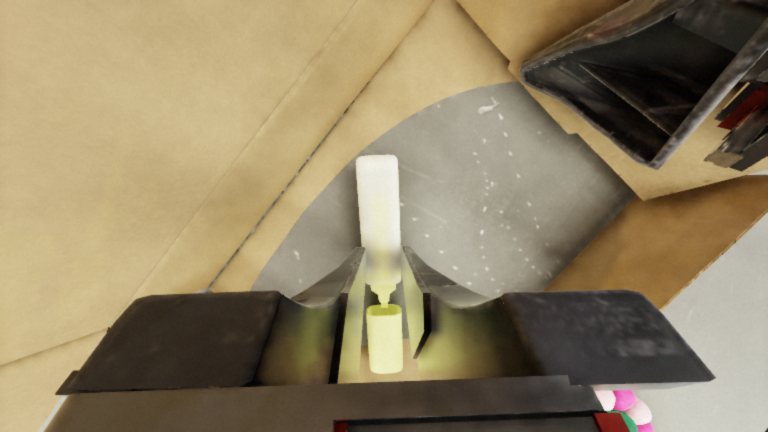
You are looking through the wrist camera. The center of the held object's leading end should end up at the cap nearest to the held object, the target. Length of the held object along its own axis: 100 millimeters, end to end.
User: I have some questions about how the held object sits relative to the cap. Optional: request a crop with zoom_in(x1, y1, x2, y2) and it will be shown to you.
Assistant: zoom_in(330, 240, 430, 340)
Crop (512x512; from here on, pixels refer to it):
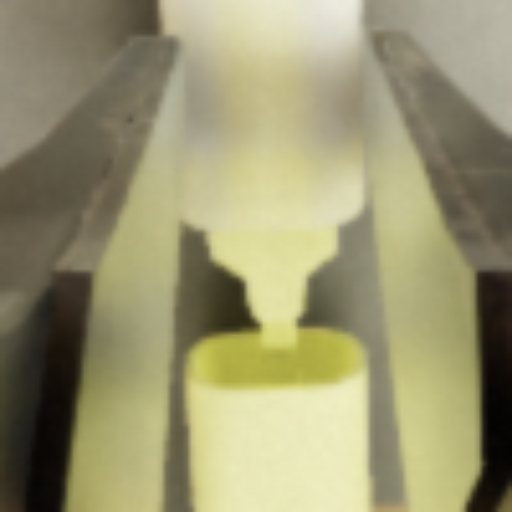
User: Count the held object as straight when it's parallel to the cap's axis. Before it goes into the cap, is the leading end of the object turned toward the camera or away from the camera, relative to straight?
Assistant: away
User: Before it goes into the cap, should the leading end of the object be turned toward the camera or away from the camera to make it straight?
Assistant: toward
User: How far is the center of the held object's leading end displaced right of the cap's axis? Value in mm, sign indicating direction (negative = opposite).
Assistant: +0.5
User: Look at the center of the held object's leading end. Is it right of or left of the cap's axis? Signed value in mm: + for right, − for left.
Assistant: +0.5
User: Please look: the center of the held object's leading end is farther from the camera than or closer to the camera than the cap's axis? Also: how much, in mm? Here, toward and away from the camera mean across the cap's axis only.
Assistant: 0.1 mm farther
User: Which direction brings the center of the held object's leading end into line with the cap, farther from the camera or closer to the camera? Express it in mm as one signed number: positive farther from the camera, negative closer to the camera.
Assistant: -0.1
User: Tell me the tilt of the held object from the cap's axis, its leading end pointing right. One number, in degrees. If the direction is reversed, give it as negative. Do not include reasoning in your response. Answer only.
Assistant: +0.3
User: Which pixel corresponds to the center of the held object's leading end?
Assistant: [279, 343]
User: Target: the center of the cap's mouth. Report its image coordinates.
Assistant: [275, 358]
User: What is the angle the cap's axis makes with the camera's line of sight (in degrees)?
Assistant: 62.3
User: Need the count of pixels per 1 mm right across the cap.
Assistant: 7.6
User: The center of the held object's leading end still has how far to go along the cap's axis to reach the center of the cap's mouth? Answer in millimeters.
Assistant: 2.0 mm
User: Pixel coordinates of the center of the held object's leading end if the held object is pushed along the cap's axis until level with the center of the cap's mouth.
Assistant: [279, 357]
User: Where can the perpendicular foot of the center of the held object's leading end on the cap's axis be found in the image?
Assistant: [275, 343]
